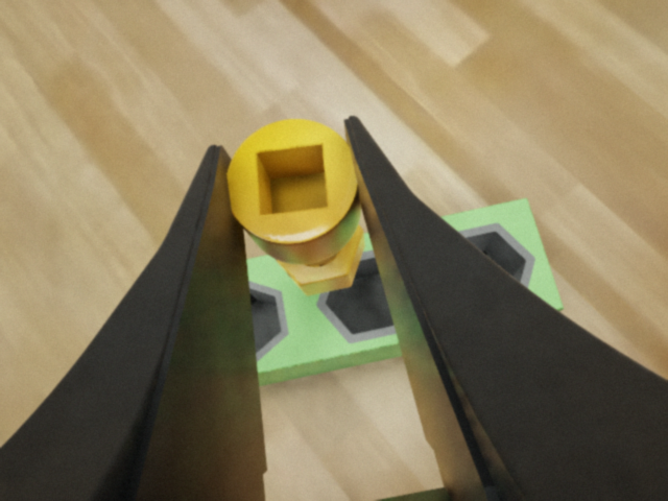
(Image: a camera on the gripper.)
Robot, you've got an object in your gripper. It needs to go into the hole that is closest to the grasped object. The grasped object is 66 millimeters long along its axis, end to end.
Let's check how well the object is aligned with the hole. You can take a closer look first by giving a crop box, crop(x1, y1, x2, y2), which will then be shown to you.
crop(230, 130, 500, 400)
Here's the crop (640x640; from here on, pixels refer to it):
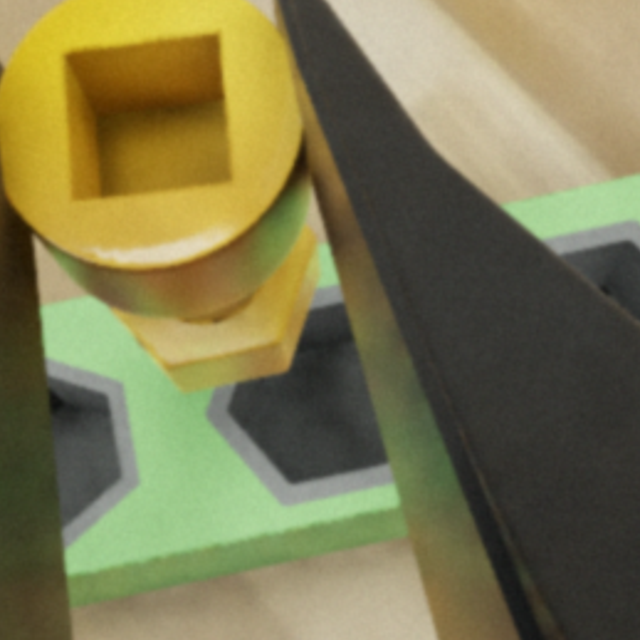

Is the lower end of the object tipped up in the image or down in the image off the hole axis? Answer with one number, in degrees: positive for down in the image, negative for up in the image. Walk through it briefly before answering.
Lower end at (218, 295)
50 mm back along its center line: (169, 175)
If it were straight, that would be at (163, 156)
The difference has a component of 18.9 px down in the image
At about 9.14 px/mm, that's 18.9 / 9.14 = 2.1 mm
Its rear end leans asin(2.1 / 50) = 2° that way, so its lower end points up in the image
Final answer: -2

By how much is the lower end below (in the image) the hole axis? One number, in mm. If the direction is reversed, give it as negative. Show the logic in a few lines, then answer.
Lower end at (218, 295), hole at (322, 390)
Gap along the axis ≈ 31.3 mm
Pushed straight in, it lands at (240, 351)
Its miss has a component of 40.8 px up in the image
Scale that way ≈ 6.14 px/mm
Offset = 40.8 / 6.14 = 6.6 mm
Final answer: -6.6
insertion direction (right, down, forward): [0.09, 0.29, 0.95]
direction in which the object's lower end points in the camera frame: [0.08, 0.25, 0.96]
